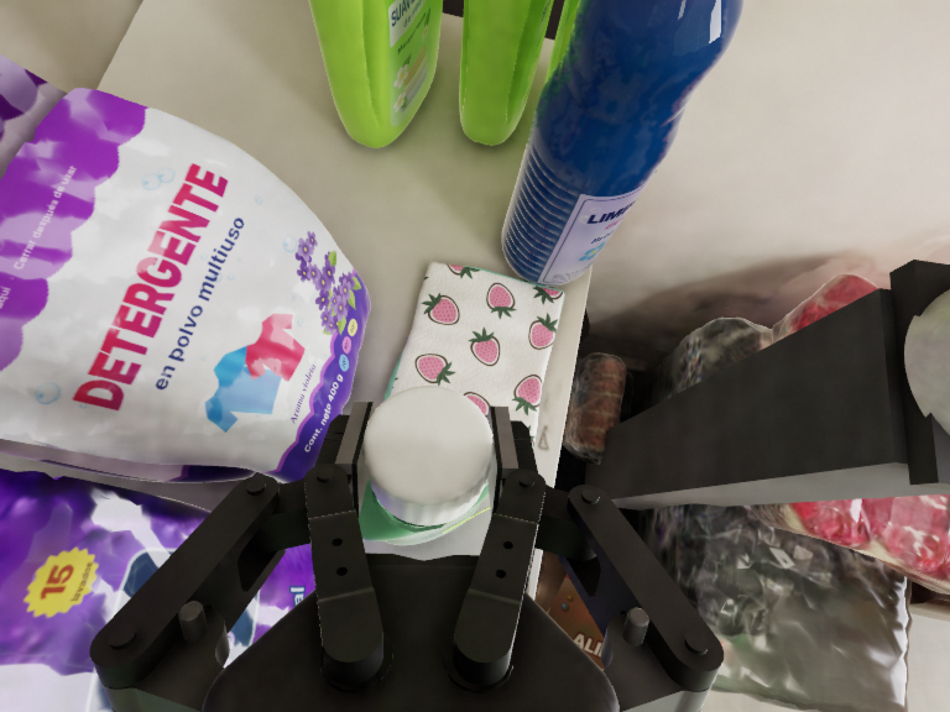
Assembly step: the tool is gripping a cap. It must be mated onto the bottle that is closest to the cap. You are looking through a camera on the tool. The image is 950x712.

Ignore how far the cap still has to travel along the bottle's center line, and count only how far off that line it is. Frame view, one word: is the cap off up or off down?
up

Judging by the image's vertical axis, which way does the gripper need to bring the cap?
Down

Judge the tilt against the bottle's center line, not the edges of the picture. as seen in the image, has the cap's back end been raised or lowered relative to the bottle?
it's been raised.

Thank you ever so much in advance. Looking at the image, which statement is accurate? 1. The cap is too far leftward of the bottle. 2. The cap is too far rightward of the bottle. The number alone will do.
2

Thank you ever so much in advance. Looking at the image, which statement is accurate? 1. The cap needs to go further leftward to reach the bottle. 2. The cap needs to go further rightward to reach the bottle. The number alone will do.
1
